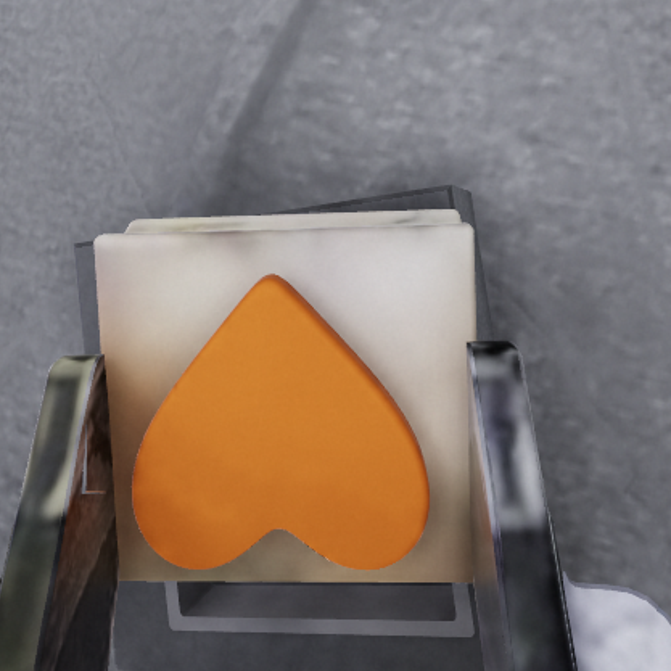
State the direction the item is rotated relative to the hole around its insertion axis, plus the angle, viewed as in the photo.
clockwise, 7°
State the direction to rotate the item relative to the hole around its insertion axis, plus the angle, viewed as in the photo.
counterclockwise, 7°
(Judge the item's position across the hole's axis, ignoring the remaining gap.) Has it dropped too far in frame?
No
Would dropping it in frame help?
Yes
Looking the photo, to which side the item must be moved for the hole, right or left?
Left
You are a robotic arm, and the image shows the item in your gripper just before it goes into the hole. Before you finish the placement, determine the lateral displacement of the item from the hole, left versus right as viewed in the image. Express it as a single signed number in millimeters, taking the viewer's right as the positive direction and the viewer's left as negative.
+8.1 mm
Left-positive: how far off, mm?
-8.1 mm
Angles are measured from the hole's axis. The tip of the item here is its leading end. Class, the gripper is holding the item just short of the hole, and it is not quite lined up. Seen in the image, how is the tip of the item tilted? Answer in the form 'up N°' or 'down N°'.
up 8°
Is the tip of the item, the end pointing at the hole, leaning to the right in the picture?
No
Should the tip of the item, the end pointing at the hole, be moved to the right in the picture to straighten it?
Yes
